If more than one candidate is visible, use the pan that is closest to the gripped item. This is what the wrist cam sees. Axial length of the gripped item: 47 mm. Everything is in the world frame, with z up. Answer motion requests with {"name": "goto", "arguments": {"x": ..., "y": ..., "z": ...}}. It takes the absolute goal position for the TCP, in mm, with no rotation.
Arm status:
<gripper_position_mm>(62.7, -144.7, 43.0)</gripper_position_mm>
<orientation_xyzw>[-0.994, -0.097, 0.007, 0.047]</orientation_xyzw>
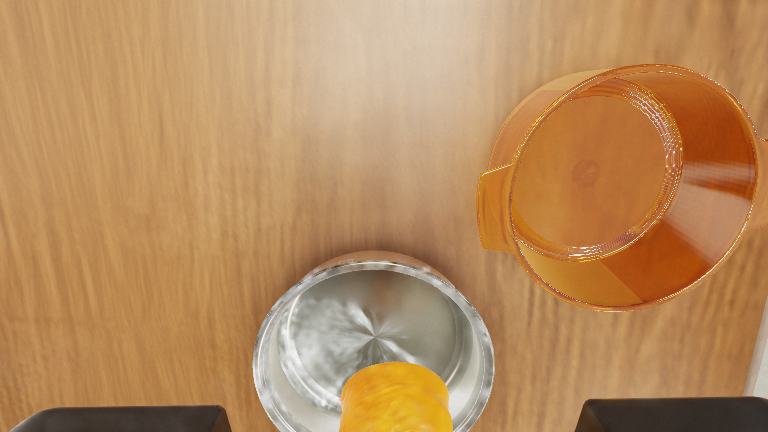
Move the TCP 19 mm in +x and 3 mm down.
{"name": "goto", "arguments": {"x": 81.7, "y": -144.7, "z": 40.0}}
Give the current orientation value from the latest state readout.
[-0.994, -0.097, 0.007, 0.047]
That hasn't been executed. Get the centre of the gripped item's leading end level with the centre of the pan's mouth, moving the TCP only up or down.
{"name": "goto", "arguments": {"x": 62.7, "y": -144.7, "z": 21.6}}
